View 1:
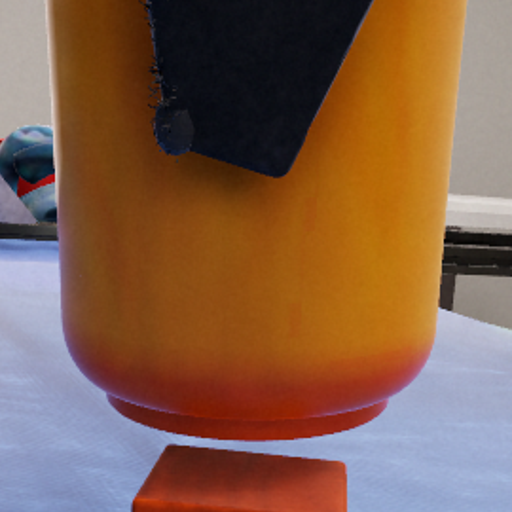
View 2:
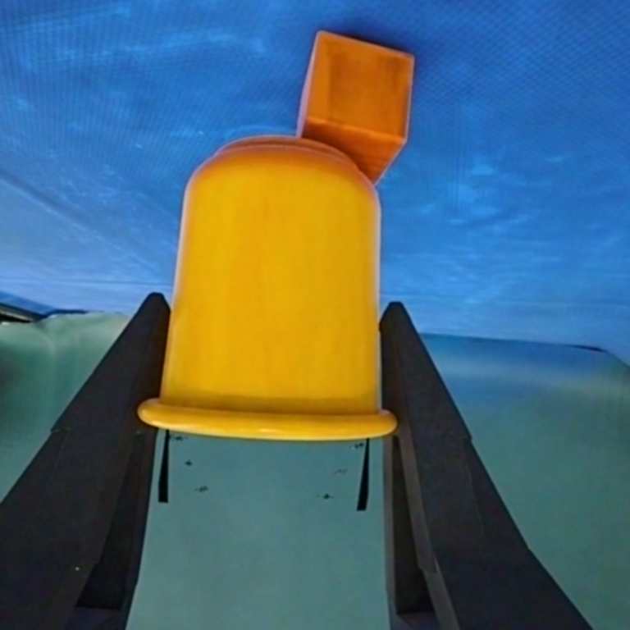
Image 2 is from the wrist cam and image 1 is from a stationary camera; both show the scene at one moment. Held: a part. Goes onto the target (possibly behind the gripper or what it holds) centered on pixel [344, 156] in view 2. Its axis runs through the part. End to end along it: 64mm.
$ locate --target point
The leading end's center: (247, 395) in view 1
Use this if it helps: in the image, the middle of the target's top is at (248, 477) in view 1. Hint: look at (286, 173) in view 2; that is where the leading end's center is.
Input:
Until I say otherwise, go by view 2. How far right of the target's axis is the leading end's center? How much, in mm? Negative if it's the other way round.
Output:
-14.6

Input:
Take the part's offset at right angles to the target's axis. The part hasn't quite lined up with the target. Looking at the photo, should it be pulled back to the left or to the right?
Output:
It should be pulled back to the right.

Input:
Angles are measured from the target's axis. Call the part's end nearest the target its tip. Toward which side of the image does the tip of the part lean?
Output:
Left

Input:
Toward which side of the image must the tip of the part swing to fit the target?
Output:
Right

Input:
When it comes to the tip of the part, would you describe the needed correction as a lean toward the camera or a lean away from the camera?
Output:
Away

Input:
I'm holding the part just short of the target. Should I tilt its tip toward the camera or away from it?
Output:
Away from the camera.
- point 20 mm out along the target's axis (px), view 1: (261, 318)
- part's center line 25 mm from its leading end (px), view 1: (251, 210)
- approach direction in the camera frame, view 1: [-0.08, 0.98, 0.20]
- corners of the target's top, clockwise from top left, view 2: (304, 117), (408, 141), (375, 187), (290, 169)
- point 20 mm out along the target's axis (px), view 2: (336, 226)
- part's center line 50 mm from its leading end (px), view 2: (273, 365)
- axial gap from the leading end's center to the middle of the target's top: 7.1 mm
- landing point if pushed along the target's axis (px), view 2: (289, 148)
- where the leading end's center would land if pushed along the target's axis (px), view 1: (243, 445)
